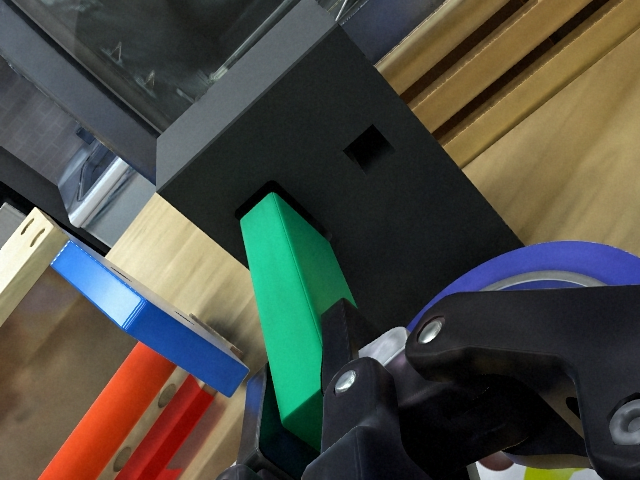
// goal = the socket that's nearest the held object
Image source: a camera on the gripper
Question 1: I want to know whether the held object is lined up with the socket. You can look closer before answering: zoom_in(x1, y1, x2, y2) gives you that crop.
zoom_in(110, 70, 420, 380)
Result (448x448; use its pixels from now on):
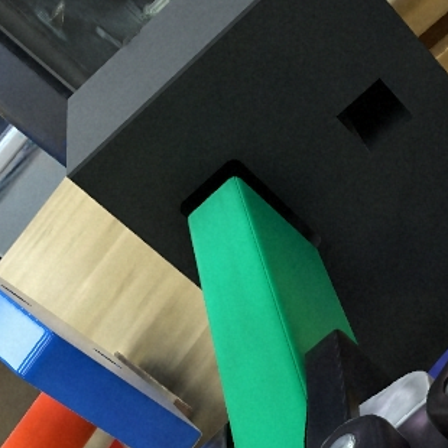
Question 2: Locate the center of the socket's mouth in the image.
(251,225)
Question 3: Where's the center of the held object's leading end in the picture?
(254,236)
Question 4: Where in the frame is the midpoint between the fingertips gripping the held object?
(310,424)
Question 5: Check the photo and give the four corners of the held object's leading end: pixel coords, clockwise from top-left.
(183,219), (234,172), (321,252), (272,295)
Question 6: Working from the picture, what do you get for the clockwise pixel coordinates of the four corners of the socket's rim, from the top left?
(175,208), (234,155), (324,241), (268,289)
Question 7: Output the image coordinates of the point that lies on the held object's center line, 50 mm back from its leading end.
(296,367)
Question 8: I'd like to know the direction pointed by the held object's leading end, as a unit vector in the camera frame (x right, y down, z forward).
[-0.19, -0.47, 0.86]
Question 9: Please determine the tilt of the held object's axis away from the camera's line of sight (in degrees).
29 deg
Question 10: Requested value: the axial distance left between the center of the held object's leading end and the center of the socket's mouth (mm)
8.5 mm
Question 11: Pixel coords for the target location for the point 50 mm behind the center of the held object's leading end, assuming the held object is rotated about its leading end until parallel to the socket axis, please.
(297,369)
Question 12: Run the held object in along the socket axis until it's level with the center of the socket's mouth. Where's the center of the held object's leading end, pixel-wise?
(248,218)
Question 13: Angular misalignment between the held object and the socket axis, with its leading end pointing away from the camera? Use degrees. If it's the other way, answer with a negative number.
0
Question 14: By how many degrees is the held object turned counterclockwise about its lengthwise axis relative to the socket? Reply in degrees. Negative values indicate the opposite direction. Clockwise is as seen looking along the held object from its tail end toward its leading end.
0
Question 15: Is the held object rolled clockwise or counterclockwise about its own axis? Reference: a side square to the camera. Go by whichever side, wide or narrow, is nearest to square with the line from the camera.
counterclockwise
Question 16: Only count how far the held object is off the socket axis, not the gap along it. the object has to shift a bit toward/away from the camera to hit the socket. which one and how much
away, 1.9 mm
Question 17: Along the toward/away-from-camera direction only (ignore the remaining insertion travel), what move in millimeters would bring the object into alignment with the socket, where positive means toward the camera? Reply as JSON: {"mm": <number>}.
{"mm": -1.9}
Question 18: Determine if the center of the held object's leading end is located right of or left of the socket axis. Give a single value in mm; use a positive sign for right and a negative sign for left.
-0.3
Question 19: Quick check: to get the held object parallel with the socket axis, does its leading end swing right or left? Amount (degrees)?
0 deg
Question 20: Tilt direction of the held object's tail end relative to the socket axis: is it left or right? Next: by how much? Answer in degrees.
0 deg
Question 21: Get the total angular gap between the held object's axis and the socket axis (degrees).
0 deg
